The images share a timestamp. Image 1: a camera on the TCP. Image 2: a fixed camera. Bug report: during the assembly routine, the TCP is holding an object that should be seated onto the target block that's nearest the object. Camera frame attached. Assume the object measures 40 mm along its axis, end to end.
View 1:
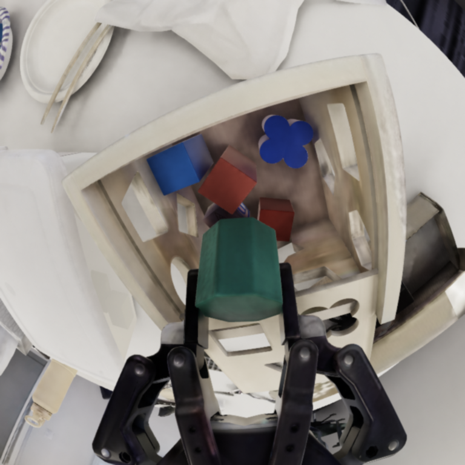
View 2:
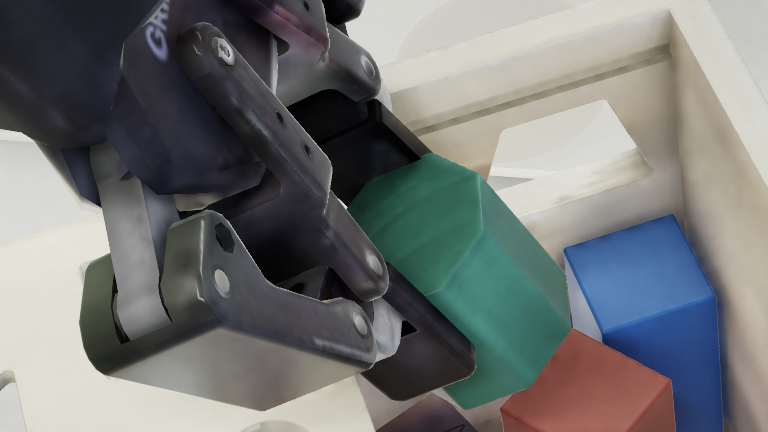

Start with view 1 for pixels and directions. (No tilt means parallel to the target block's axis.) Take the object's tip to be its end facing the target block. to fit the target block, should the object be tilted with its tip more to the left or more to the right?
right
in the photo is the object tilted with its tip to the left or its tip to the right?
left
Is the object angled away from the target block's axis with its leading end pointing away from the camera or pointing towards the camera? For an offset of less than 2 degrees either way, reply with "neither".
towards
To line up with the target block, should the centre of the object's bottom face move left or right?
left
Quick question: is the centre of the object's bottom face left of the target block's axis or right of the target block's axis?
right
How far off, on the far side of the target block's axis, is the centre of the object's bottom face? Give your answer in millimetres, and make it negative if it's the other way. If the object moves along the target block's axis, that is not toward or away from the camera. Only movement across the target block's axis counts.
15
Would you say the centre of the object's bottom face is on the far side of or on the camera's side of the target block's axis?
far side
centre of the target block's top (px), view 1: [226, 187]
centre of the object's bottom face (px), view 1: [239, 240]
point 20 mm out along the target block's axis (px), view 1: [222, 198]
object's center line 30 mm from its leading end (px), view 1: [239, 291]
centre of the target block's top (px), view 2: [585, 393]
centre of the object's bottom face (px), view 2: [492, 329]
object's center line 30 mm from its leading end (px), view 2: [424, 256]
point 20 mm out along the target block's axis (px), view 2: [578, 340]
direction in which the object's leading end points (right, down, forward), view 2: [0.51, 0.55, 0.66]
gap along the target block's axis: 39 mm
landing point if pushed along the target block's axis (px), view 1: [243, 211]
